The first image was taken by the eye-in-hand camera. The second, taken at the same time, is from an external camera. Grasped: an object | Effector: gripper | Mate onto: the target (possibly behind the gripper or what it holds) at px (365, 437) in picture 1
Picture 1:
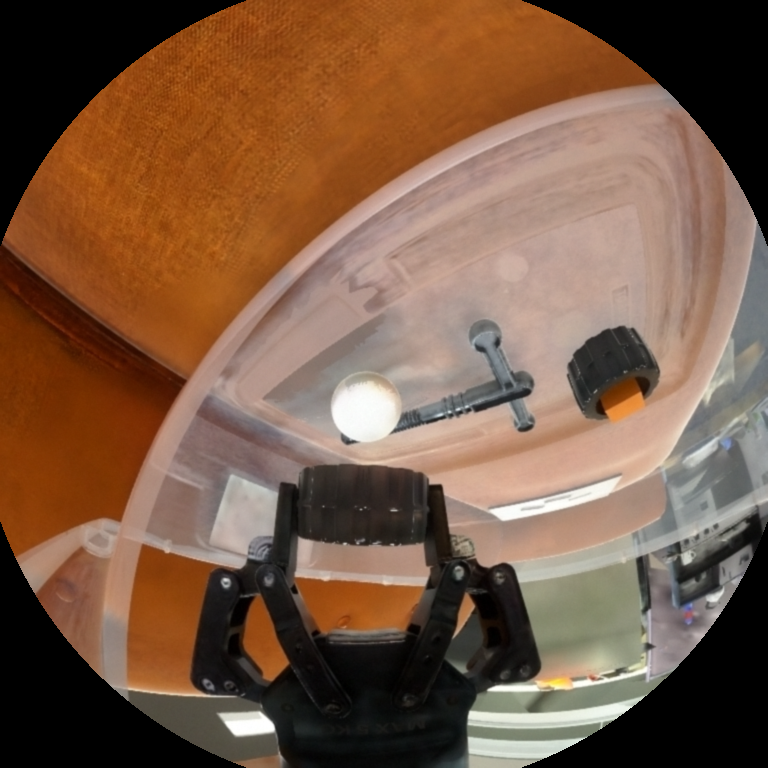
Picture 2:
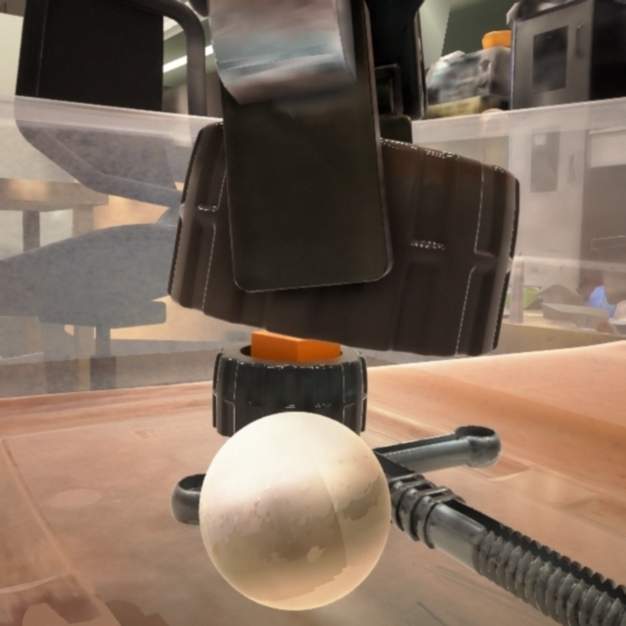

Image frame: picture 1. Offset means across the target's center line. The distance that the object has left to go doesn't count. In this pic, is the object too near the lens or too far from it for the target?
Too far

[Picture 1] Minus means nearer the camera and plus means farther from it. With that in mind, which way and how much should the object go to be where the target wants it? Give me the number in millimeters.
-6 mm

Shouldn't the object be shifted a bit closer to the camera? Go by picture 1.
Yes

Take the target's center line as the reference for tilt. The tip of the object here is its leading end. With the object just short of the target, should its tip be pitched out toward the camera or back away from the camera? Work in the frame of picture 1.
Back away from the camera
